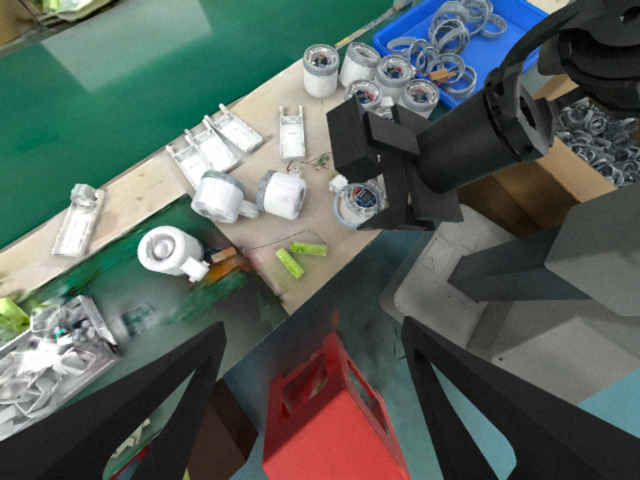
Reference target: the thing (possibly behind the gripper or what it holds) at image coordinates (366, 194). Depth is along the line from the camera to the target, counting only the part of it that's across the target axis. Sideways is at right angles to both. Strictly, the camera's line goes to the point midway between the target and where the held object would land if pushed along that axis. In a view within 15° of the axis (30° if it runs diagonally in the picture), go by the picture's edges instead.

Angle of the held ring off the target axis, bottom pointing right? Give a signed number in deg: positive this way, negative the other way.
3
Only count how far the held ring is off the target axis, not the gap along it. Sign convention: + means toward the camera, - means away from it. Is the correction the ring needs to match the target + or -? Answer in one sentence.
The correction is -.
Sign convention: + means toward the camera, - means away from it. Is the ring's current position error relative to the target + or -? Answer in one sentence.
The error is +.
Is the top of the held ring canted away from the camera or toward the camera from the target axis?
toward
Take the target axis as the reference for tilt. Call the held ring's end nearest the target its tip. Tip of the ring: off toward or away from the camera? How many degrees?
Away, 7°
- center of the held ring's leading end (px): [355, 207]
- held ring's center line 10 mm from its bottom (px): [356, 204]
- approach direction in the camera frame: [-0.02, 0.28, 0.96]
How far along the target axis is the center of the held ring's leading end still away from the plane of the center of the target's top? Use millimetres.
Unclear at this size: probably 0 to 24 mm. A closer look would help.
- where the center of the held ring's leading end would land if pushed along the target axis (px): [355, 209]
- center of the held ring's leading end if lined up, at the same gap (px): [367, 192]
